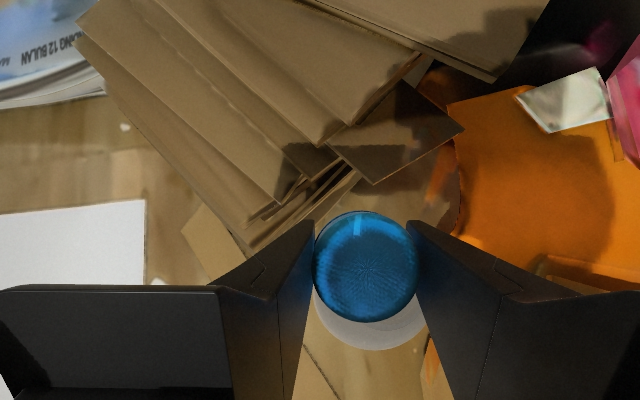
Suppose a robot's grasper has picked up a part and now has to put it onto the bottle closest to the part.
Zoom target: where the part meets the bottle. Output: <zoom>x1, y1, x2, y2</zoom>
<zoom>250, 130, 500, 380</zoom>
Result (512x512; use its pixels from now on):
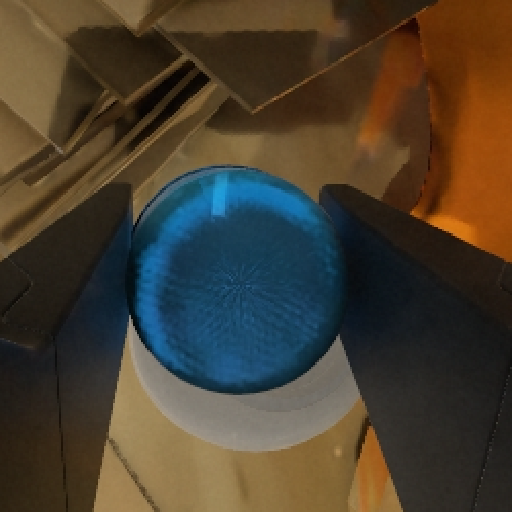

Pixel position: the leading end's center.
[226, 264]

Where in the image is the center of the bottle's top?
[282, 321]

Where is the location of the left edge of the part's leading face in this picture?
[125, 265]

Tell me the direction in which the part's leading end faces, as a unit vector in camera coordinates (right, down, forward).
[0.01, 0.02, 1.00]

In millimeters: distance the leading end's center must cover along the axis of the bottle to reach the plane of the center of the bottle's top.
Unclear when looking along the axis: roughly 11 to 24 mm. A side view would settle it.

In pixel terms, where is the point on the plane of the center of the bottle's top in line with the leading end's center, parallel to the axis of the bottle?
[218, 268]

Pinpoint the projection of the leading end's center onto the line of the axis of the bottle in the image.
[299, 325]

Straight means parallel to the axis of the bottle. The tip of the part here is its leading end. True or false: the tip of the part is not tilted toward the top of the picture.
False

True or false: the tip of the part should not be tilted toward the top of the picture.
True

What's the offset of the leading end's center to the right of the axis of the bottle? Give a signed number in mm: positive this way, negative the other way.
-11.2

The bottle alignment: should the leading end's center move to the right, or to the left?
right

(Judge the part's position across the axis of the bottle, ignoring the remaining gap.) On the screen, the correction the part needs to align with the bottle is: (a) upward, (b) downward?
(b) downward

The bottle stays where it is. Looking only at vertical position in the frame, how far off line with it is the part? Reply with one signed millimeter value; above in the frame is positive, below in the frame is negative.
+9.3 mm
